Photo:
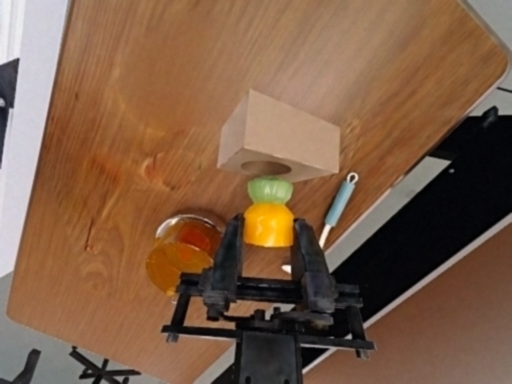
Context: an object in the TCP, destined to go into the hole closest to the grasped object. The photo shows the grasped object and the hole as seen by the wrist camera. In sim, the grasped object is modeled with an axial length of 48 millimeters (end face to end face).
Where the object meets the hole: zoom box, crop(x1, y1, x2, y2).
crop(190, 120, 340, 270)
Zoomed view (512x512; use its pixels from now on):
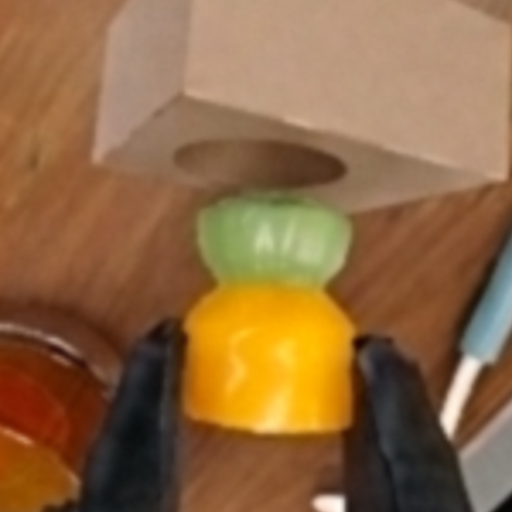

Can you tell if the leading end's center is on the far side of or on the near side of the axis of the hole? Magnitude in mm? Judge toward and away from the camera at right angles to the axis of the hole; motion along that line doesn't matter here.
Unclear from this view: probably between 8.0 mm to the near side and 4.0 mm to the far side. A closer look or another angle would help.

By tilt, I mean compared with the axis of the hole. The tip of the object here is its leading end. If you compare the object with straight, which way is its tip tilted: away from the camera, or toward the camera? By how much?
Toward the camera, 2 degrees

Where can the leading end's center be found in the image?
(278, 196)

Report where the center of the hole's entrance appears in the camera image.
(258, 166)

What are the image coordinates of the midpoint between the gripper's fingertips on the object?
(267, 355)

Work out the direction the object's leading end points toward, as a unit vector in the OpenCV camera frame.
[0.08, -0.99, 0.11]

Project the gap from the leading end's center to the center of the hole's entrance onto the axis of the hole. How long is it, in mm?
6.2 mm

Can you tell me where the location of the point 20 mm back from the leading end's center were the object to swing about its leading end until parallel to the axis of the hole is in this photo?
(270, 288)

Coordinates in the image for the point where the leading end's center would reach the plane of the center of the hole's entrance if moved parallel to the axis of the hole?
(280, 168)

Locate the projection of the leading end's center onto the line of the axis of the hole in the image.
(256, 194)
